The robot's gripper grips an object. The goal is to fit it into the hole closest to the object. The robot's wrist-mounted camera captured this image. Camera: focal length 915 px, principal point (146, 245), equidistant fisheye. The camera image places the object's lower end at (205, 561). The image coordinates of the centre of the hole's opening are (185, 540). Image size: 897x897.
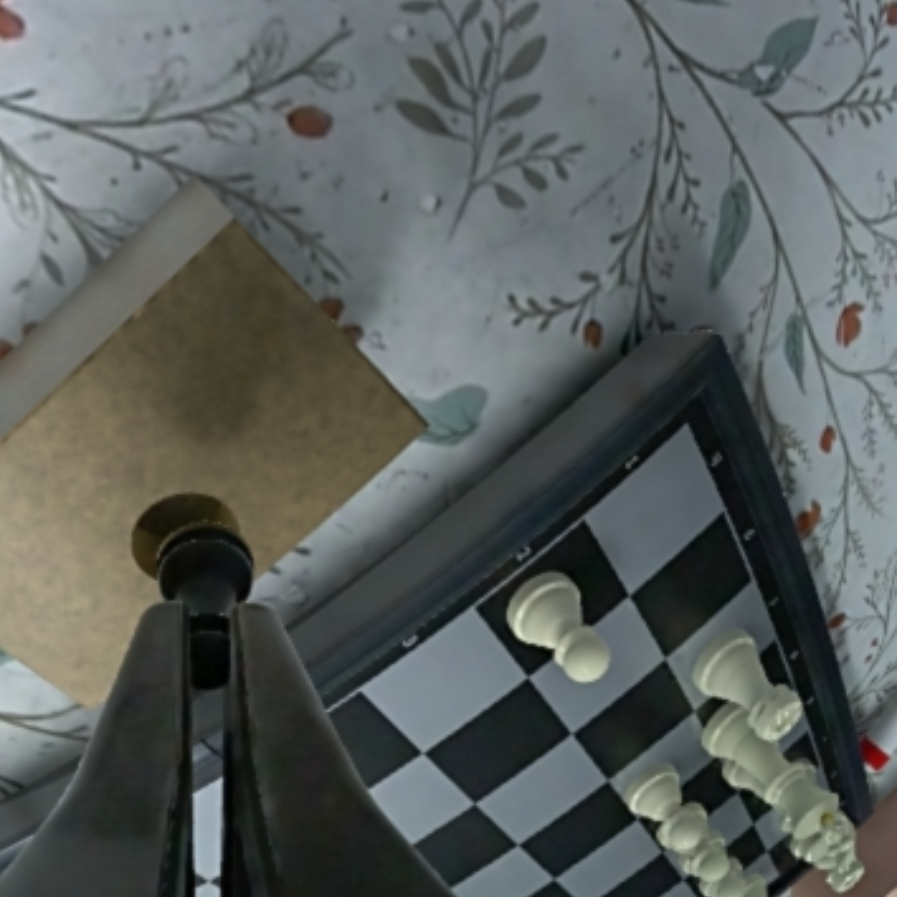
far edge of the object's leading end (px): (215, 599)
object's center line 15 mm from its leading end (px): (207, 630)
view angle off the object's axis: 32°
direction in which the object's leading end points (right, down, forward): [0.04, -0.22, 0.98]
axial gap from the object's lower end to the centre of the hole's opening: 17.9 mm
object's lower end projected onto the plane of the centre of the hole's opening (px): (185, 494)
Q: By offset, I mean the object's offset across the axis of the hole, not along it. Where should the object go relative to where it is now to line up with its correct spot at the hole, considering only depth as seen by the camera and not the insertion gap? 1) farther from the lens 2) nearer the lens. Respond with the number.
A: 1
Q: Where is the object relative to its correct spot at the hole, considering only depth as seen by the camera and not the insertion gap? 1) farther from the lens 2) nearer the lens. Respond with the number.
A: 2
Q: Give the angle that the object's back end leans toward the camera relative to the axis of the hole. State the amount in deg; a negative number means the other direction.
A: 3
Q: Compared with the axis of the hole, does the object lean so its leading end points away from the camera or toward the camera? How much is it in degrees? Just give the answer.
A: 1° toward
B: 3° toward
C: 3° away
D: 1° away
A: C
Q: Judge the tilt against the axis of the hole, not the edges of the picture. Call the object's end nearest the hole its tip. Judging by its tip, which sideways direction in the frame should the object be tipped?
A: Left
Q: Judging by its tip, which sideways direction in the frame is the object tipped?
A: Right
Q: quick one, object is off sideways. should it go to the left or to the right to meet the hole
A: to the left
